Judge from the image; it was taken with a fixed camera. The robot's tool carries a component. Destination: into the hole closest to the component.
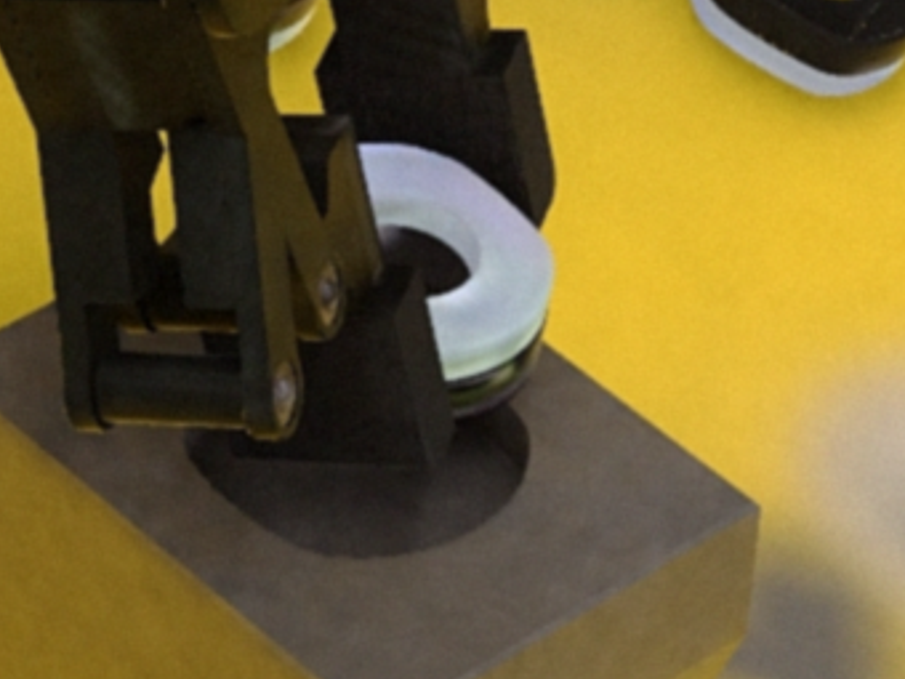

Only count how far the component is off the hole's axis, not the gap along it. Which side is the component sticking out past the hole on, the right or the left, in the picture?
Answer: right
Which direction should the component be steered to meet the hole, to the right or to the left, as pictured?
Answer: It should be steered to the left.
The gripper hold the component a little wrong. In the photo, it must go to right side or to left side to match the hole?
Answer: Left side
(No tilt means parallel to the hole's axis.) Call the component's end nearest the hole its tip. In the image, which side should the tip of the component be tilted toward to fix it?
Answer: Right
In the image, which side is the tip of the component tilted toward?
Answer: Left
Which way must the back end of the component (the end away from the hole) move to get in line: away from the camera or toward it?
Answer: Away from the camera
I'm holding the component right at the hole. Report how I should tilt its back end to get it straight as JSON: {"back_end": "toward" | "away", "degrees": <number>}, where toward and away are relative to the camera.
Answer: {"back_end": "away", "degrees": 2}
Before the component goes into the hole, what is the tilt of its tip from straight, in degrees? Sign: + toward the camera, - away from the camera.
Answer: -2°
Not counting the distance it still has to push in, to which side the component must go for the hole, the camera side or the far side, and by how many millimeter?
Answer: To the camera side, 11 mm.
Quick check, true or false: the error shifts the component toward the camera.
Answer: False
